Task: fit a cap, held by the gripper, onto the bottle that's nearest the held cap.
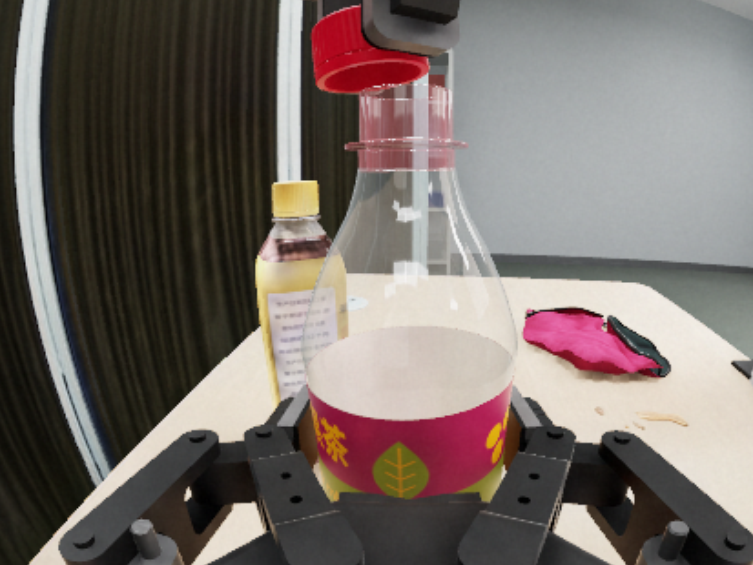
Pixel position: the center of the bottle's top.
(405, 91)

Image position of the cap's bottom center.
(372, 77)

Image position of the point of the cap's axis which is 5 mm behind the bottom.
(370, 60)

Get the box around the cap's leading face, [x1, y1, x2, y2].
[315, 59, 429, 93]

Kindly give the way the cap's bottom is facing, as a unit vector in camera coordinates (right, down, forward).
[0.13, 0.96, 0.26]

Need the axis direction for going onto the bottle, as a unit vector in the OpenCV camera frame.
[0.00, 0.95, 0.32]

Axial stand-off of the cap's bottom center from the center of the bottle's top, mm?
3 mm

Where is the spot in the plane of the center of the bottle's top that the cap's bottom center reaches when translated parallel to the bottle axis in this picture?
(372, 89)

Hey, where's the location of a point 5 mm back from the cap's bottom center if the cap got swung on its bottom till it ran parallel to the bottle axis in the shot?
(373, 59)

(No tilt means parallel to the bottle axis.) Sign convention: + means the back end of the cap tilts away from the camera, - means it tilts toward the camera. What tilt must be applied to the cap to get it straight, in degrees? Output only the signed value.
-3

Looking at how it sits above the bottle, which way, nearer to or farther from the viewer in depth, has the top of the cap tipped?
Away from the viewer

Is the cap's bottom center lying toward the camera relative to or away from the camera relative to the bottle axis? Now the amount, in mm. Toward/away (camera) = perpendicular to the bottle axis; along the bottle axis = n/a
Can't tell exactly from this view: somewhere between 12 mm toward and 0 mm. I'd look again from closer, or from another side.

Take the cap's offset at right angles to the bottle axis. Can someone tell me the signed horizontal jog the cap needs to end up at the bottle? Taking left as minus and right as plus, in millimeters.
+9 mm

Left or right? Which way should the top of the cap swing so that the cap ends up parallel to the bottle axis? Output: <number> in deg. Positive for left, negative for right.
-7

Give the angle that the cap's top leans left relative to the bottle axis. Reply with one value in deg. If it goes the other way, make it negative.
7
